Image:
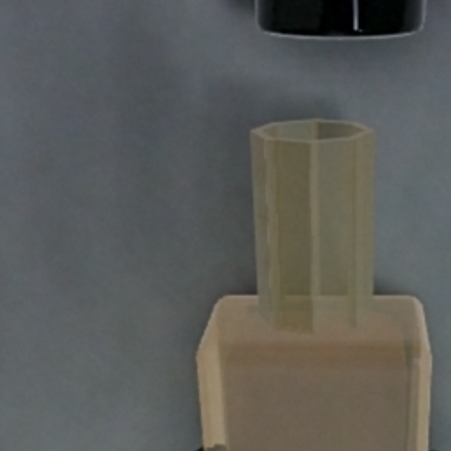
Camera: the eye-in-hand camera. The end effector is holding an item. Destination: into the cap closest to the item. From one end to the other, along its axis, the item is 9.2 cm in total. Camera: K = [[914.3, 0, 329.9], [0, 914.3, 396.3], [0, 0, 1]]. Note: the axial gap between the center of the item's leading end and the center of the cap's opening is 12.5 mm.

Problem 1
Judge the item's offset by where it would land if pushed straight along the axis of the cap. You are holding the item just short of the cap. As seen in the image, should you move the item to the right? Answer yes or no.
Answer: Yes
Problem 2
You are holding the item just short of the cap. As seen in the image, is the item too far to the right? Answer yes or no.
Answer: No
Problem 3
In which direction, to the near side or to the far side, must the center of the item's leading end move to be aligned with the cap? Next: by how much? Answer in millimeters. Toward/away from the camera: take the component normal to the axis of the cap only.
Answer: 0 mm
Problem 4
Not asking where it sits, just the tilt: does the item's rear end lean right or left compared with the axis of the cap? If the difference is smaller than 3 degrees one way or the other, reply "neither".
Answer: neither
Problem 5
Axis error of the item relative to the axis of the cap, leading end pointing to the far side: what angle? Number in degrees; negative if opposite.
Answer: +0.6
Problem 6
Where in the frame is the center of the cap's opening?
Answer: (340, 30)
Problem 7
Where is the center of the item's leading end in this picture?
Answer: (312, 130)
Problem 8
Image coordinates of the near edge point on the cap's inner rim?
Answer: (341, 38)
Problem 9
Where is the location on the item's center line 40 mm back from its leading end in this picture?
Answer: (317, 396)
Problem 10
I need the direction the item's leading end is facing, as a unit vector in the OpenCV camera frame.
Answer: [-0.01, -0.89, -0.45]
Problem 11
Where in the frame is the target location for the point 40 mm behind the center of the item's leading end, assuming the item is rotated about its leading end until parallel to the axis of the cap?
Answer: (314, 395)
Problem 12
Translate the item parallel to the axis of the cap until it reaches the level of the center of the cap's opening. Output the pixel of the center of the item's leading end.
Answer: (311, 30)
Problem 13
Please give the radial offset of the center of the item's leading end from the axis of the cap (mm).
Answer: 4 mm
